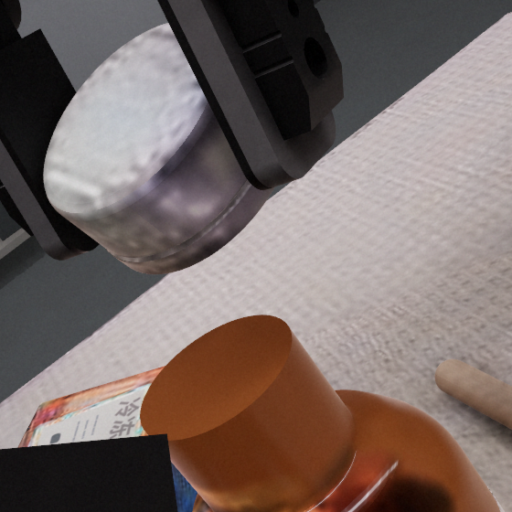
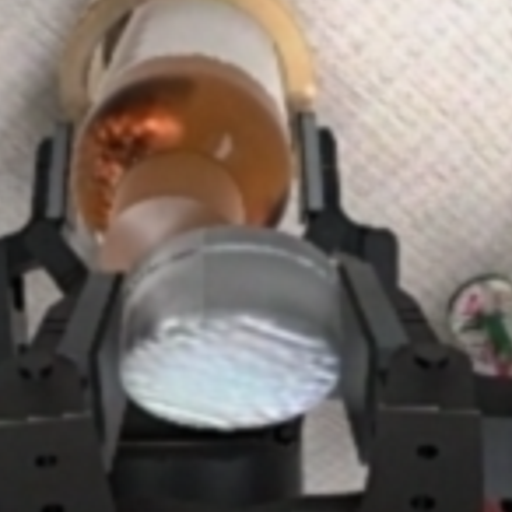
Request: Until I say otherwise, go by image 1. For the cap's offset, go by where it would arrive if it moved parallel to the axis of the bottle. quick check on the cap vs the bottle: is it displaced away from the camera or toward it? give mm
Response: away from the camera, 1.3 mm

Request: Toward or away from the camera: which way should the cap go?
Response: Toward the camera

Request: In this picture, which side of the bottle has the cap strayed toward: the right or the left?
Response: It has strayed toward the right.

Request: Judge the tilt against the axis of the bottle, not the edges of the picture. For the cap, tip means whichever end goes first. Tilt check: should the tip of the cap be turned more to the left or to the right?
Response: left

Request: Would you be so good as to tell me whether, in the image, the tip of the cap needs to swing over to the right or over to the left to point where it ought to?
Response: It needs to swing 13° over to the left.

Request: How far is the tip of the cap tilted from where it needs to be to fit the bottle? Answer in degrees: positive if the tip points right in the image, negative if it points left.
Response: +13°

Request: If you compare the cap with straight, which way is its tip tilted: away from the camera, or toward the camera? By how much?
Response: Away from the camera, 15 degrees
